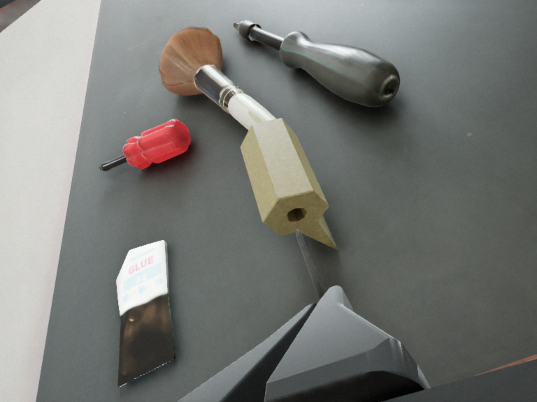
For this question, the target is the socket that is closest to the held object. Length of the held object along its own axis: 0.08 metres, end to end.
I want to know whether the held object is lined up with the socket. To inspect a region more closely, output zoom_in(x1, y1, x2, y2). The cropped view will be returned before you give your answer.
zoom_in(230, 200, 370, 340)
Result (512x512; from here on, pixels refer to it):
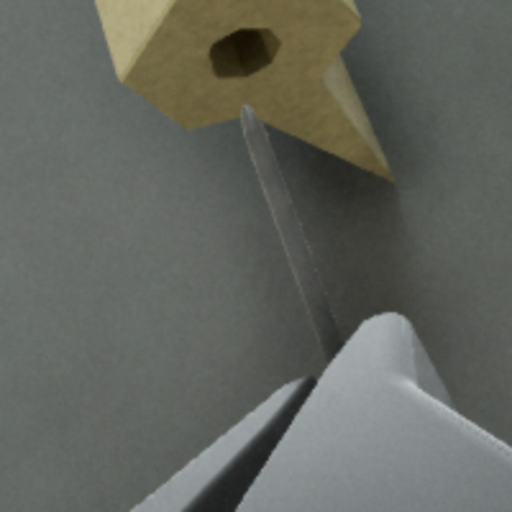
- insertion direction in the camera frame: [-0.24, -0.73, 0.64]
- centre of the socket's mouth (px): (242, 53)
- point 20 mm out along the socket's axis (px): (302, 212)
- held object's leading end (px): (244, 105)
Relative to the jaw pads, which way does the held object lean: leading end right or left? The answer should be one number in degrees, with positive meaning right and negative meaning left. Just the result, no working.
-1
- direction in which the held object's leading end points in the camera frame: [-0.29, -0.86, 0.43]
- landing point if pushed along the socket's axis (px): (217, 32)
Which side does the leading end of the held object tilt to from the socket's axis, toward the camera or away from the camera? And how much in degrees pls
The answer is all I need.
toward, 14°
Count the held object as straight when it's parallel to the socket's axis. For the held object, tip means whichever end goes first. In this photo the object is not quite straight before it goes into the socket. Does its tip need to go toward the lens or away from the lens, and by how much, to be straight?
Away from the lens, 14°
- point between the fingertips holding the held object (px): (373, 405)
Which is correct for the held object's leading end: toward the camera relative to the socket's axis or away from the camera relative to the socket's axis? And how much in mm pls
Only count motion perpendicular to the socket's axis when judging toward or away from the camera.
toward, 4.9 mm
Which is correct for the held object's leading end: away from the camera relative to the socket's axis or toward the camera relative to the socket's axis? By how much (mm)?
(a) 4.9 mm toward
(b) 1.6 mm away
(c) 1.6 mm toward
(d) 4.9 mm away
a
